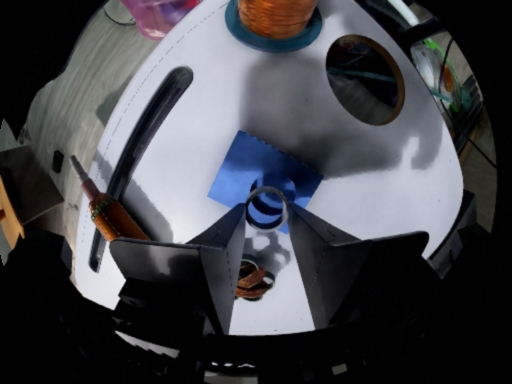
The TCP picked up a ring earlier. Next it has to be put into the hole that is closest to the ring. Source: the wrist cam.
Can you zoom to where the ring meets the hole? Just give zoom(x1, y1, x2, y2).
zoom(220, 140, 320, 240)
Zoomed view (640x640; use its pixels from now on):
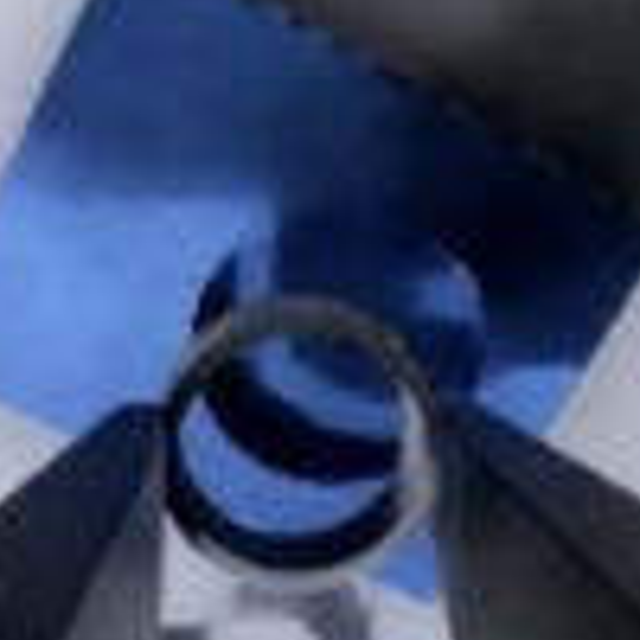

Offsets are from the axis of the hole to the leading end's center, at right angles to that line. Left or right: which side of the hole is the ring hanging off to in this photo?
left

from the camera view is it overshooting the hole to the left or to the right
to the left

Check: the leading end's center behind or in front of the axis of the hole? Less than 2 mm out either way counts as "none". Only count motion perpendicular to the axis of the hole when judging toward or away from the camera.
behind

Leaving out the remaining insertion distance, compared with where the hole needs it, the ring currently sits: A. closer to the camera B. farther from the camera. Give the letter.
B

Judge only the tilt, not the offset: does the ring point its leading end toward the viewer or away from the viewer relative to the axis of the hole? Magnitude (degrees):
away, 6°

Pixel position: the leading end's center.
(293, 426)

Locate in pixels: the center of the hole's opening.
(339, 349)

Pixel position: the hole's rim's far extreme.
(362, 481)

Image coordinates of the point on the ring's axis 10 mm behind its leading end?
(301, 456)

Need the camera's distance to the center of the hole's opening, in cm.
12.3 cm

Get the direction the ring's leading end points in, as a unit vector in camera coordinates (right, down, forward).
[-0.02, -0.20, 0.98]

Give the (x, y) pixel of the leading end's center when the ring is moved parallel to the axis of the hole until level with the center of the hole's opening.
(290, 399)
